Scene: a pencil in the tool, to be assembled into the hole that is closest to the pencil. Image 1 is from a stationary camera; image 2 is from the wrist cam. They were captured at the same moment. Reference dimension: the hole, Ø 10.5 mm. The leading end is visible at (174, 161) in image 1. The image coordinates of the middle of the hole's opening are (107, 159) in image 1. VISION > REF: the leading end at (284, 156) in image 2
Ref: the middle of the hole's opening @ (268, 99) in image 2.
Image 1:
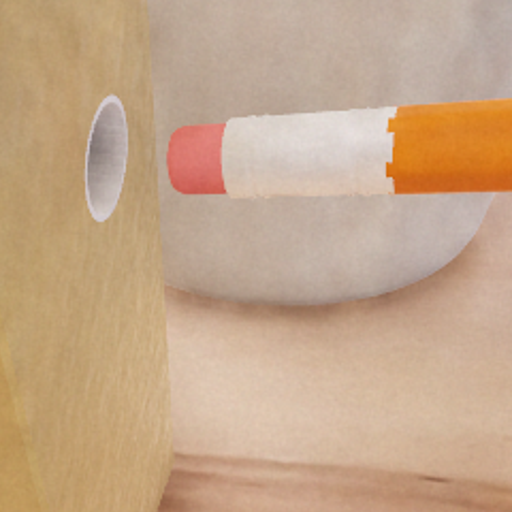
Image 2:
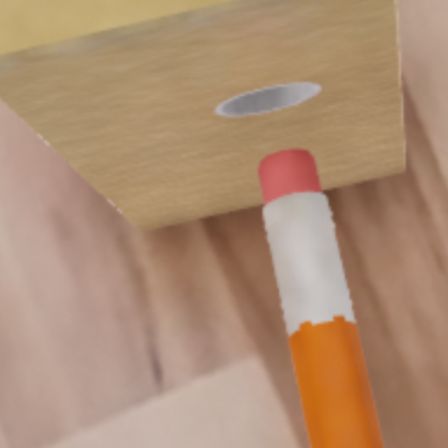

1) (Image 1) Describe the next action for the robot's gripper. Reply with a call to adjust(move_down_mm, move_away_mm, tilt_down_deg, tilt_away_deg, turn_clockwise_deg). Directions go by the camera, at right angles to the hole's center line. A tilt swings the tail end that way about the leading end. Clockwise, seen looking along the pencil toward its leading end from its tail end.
adjust(0.5, -0.1, 8, 6, 0)
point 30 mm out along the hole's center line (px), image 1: (442, 197)
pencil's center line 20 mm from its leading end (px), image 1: (403, 150)
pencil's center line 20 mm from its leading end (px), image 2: (323, 336)
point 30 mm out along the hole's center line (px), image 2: (329, 376)
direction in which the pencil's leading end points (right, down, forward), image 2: [-0.18, -0.89, 0.41]
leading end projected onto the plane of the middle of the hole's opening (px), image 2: (271, 98)
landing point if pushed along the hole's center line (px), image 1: (108, 153)
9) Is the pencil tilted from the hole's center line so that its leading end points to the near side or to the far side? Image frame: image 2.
far side
